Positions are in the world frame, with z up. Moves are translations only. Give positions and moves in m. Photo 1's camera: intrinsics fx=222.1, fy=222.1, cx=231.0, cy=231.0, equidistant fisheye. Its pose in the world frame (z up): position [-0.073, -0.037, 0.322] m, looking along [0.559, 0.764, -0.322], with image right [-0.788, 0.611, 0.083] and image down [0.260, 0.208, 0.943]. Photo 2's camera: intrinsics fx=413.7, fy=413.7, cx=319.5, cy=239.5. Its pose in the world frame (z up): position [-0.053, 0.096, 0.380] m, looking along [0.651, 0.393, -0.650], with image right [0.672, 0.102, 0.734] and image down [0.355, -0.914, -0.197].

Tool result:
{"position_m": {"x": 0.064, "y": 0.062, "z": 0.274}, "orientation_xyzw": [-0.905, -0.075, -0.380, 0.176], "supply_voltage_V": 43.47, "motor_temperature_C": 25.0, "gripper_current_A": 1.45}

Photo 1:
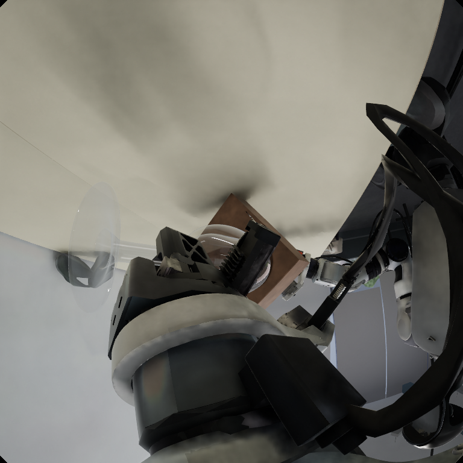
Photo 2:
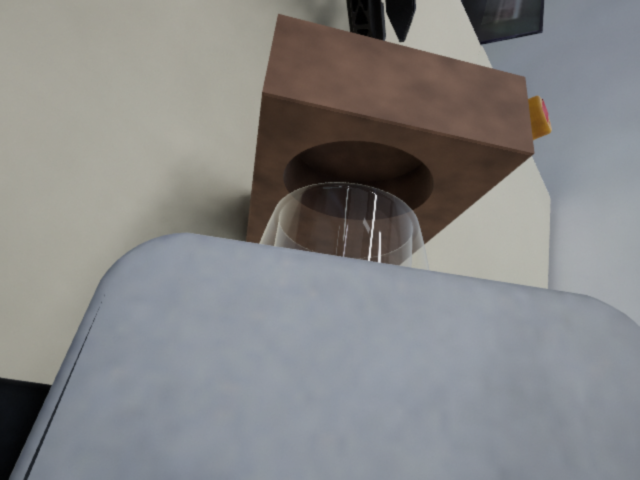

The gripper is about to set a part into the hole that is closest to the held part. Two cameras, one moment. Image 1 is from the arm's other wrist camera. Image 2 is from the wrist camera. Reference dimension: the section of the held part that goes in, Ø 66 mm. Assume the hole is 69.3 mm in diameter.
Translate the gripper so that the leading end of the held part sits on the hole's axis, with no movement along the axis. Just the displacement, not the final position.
{"x": 0.016, "y": 0.000, "z": -0.008}
